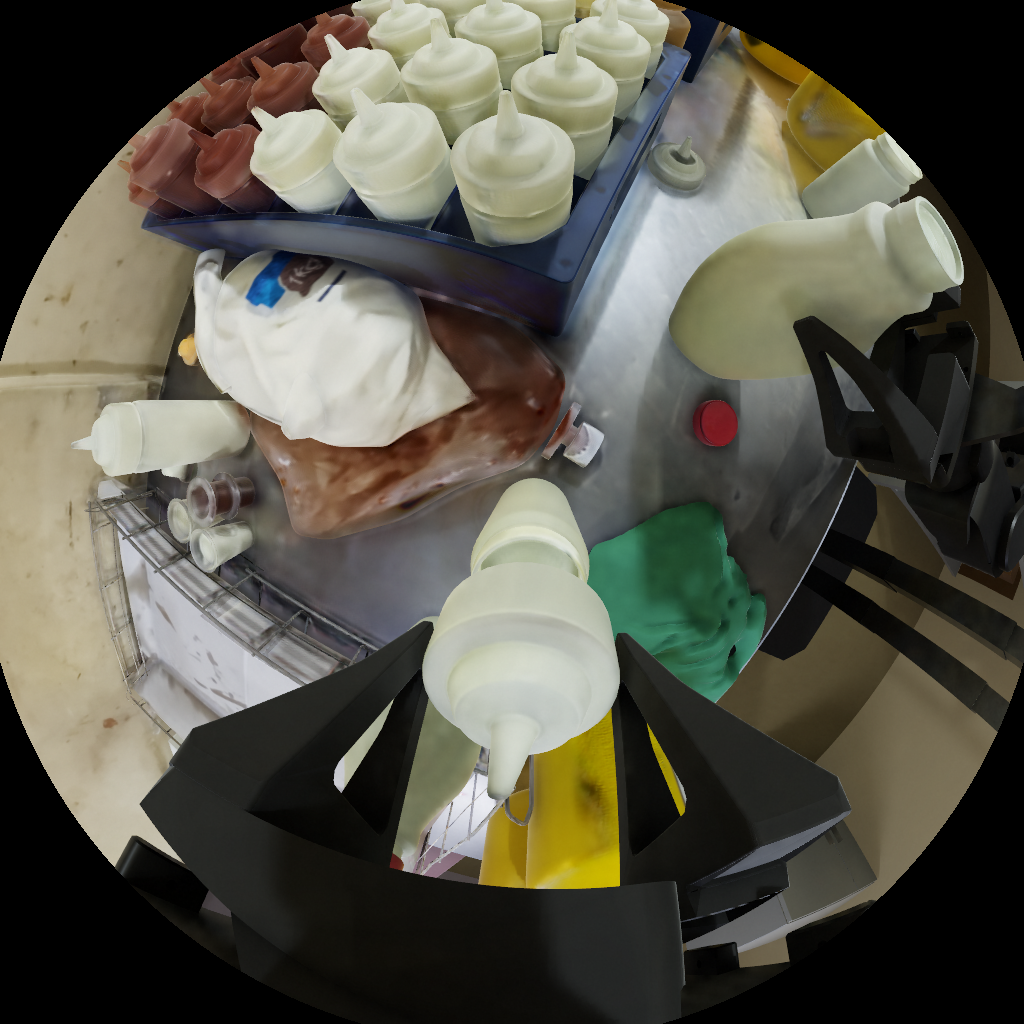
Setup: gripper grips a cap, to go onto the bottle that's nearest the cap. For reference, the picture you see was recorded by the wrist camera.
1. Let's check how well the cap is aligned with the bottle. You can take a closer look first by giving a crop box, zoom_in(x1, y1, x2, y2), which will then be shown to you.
zoom_in(340, 450, 740, 850)
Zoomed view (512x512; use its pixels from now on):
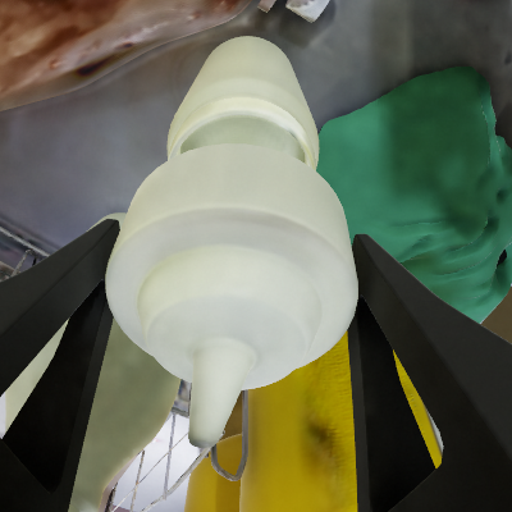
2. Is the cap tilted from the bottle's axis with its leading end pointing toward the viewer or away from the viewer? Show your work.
If it were straight, the cap would be seen about 32° from end-on
It's seen about 39° from end-on
Its rear end leans 39 - 32 = 7° away from the viewer, so its leading end points toward the viewer
Answer: Toward
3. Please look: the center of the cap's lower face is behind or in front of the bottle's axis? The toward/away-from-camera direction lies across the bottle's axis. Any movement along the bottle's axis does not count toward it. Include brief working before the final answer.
Leading end at [236, 240], bottle at [240, 182]
Gap along the axis ≈ 39.8 mm
Pushed straight on, it lands at [241, 175]
Its miss has a component of 7.8 px toward the viewer
Scale that way ≈ 2.8 px/mm
Offset = 7.8 / 2.8 = 2.8 mm
Answer: In front
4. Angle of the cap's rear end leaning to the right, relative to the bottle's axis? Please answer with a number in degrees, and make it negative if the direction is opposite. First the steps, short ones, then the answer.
Leading end at [236, 240]
50 mm back along its center line: [218, 418]
If it were straight, that would be at [222, 400]
The difference has a component of 2.6 px to the left
At about 6.24 px/mm, that's 2.6 / 6.24 = 0.4 mm
Its rear end leans asin(0.4 / 50) = 0° that way
Answer: 0
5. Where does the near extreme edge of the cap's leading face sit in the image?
[243, 142]
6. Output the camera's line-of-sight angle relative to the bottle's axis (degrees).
25 degrees
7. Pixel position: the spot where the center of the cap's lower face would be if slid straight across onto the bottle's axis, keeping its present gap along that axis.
[235, 249]
